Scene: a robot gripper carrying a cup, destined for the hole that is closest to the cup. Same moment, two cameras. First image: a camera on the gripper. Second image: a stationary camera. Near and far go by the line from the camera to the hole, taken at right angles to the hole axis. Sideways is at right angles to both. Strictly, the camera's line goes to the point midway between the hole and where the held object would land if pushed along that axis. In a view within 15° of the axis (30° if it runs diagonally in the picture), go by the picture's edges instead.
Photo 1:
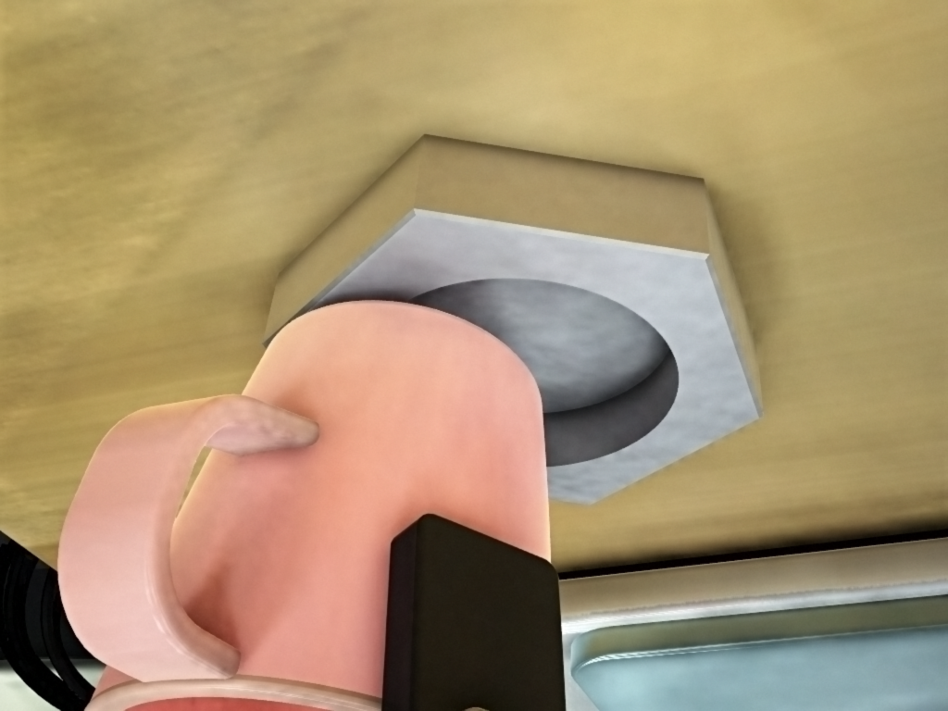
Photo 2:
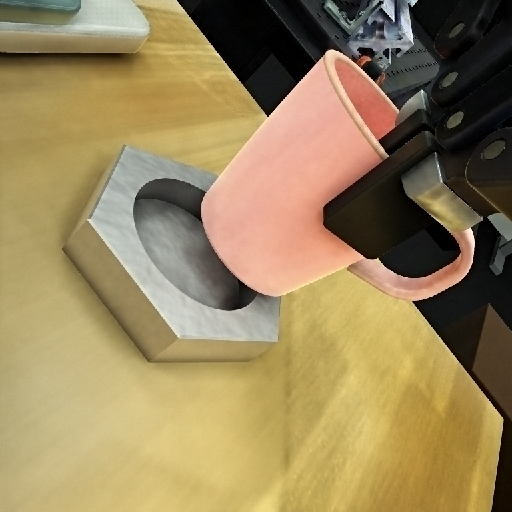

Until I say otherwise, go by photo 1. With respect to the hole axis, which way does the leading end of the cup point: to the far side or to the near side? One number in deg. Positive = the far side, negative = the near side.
0
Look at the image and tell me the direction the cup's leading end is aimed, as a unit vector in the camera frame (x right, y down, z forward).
[0.14, -0.78, 0.61]
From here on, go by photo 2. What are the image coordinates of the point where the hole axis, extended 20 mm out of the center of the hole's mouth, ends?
(238, 207)
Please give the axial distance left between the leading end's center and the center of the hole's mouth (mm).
4
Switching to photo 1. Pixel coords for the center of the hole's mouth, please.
(517, 383)
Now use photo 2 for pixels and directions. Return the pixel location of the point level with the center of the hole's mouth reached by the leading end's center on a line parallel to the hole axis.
(240, 248)
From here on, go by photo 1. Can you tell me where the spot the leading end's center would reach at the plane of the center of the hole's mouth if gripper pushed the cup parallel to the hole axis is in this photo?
(406, 368)
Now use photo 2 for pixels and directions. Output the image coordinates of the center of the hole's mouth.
(201, 241)
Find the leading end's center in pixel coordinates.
(246, 242)
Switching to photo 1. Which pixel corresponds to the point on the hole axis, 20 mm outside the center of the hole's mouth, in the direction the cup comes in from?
(511, 483)
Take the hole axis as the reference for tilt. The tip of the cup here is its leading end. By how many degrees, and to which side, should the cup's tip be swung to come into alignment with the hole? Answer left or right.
4 degrees, left
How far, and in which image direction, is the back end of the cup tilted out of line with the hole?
4° to the left
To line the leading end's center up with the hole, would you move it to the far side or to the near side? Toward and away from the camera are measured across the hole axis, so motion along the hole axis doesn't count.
Far side
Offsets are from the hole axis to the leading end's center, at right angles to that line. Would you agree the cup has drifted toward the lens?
Yes
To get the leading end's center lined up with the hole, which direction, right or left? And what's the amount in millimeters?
19 mm right
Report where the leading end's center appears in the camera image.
(404, 386)
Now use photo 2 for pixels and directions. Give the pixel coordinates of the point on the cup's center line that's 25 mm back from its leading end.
(296, 204)
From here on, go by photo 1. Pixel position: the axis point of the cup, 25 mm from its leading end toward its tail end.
(375, 514)
